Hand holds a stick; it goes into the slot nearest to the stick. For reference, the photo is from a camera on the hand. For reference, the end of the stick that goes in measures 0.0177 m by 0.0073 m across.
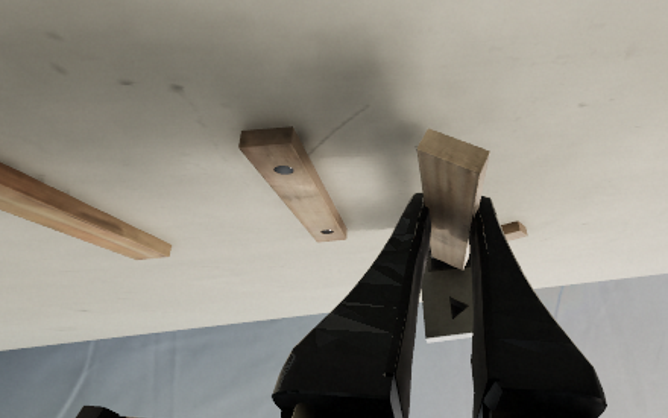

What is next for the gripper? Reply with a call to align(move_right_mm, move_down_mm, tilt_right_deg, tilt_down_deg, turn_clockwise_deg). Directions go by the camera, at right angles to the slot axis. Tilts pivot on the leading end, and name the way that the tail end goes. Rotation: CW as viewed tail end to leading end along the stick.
align(0.4, -0.1, 1, 0, -31)
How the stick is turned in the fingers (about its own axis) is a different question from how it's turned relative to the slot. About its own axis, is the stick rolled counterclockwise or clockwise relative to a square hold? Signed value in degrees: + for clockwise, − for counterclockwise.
21
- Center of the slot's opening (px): [450, 257]
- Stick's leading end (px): [449, 257]
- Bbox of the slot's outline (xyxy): [429, 245, 471, 269]
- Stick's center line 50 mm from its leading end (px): [451, 225]
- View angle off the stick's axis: 14°
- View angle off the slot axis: 14°
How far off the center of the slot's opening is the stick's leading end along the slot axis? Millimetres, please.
Hard to tell from nearly end-on: probably 0 to 6 mm. A look from the side would settle it.
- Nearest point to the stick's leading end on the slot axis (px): [450, 256]
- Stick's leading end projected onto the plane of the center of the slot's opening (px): [449, 257]
